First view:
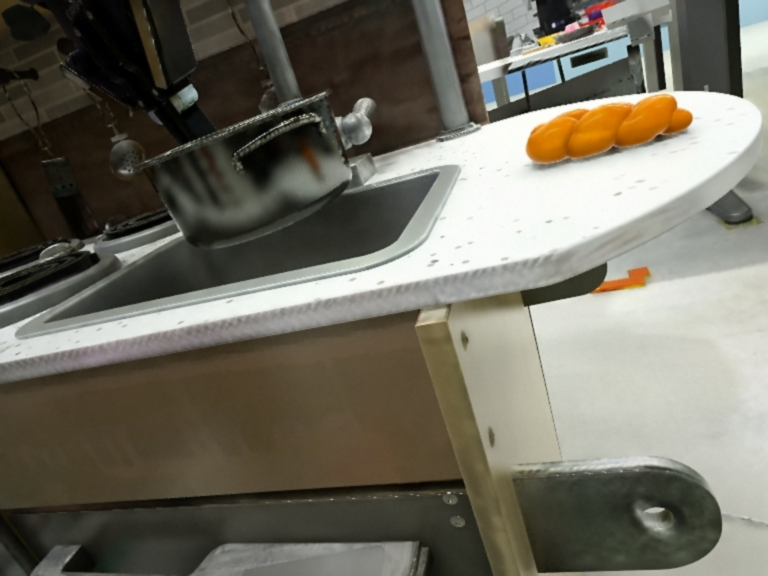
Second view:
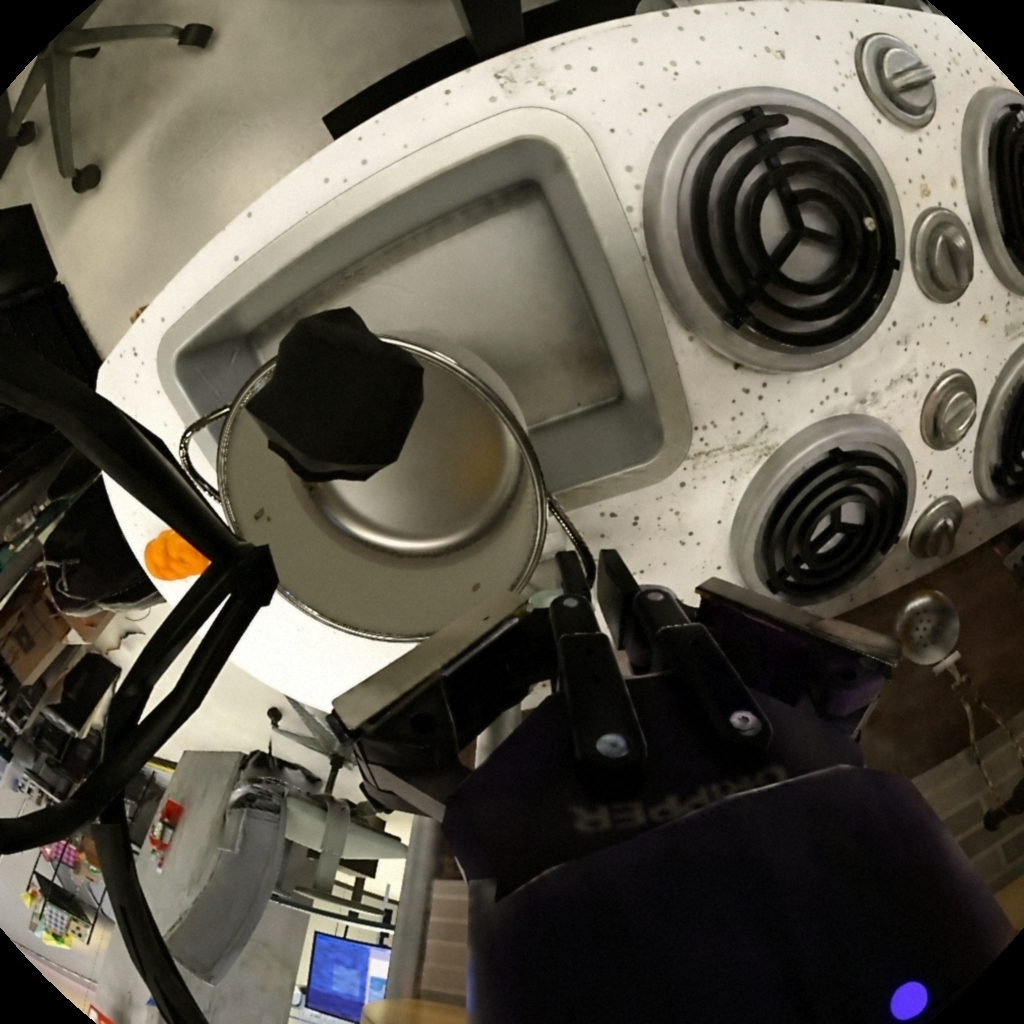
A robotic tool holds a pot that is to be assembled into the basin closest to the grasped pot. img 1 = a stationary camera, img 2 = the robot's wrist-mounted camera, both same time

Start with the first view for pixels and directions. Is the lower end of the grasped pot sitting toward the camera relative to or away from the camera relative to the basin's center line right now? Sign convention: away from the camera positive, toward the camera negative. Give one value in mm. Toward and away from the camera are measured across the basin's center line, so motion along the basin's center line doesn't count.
21.5

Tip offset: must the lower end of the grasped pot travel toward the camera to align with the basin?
Yes

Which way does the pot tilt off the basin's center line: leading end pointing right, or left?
Right

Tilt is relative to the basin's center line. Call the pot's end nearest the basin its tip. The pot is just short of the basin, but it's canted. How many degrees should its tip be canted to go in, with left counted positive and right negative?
+3°

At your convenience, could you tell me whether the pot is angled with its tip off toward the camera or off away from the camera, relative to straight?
Away

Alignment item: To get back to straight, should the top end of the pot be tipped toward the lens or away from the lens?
The top end should be tipped 2° away from the lens.

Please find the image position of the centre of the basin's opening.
(256, 239)

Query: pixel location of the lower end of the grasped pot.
(275, 214)

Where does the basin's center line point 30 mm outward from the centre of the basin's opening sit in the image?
(237, 194)

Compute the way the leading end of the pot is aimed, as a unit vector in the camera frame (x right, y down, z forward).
[0.34, 0.86, 0.39]

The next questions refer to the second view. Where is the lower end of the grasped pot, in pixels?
(406, 451)

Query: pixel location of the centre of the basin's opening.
(389, 393)

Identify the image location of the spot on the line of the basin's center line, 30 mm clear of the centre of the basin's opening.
(368, 418)

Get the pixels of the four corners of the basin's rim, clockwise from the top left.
(165, 363), (550, 126), (671, 455), (310, 575)

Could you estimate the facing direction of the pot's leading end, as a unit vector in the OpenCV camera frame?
[0.04, -0.51, 0.86]

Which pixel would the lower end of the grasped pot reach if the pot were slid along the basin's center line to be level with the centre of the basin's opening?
(410, 444)

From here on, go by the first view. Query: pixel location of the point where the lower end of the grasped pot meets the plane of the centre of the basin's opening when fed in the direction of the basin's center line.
(279, 224)

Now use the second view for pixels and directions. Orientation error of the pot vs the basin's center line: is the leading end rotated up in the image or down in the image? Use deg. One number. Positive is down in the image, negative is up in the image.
4

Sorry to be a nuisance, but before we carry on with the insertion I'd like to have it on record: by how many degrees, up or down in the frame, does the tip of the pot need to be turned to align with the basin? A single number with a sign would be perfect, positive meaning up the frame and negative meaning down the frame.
+4°
